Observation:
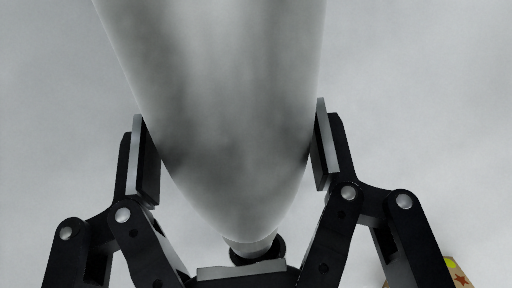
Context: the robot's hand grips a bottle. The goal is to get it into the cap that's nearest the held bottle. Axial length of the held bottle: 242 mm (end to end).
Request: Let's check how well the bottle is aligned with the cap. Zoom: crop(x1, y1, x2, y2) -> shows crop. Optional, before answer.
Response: crop(130, 50, 360, 280)
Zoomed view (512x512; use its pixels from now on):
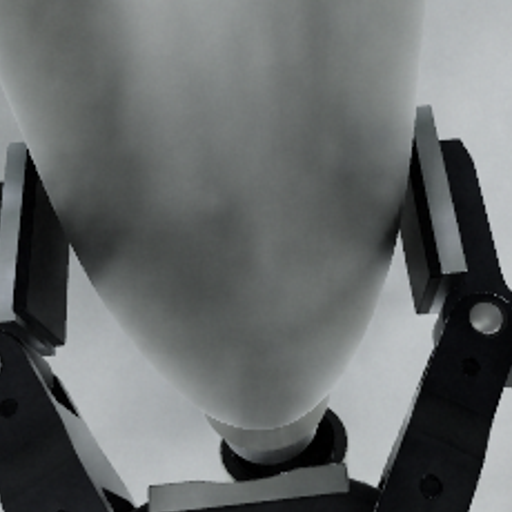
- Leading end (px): (269, 415)
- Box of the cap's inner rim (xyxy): [232, 401, 334, 480]
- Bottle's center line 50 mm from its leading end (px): (257, 335)
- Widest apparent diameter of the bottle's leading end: 99 px
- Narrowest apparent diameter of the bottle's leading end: 92 px
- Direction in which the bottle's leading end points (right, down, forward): [0.05, 0.65, 0.76]
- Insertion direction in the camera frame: [0.09, 0.87, 0.49]
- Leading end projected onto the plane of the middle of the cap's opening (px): (271, 435)
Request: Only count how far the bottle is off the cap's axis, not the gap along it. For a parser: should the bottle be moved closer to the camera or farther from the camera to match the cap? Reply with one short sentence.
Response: It should be moved closer to the camera.
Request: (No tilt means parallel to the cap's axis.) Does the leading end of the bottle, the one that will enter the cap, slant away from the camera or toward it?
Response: away
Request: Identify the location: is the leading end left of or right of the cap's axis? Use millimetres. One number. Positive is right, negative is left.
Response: -3.7
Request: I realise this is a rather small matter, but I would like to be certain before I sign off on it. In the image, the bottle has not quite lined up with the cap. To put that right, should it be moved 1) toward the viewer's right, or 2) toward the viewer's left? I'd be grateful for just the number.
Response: 1
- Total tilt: 19.8°
